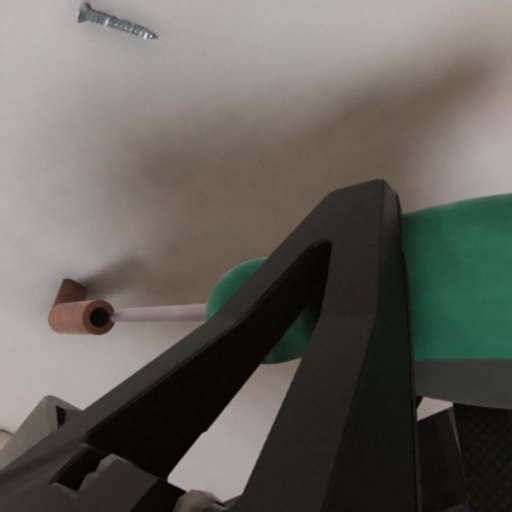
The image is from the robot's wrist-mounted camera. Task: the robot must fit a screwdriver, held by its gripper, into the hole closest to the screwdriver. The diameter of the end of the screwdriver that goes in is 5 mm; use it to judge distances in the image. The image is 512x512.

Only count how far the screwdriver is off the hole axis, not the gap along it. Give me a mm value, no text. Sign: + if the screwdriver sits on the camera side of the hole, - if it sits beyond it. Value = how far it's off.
2
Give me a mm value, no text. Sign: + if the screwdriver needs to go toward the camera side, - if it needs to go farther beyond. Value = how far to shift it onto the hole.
-2
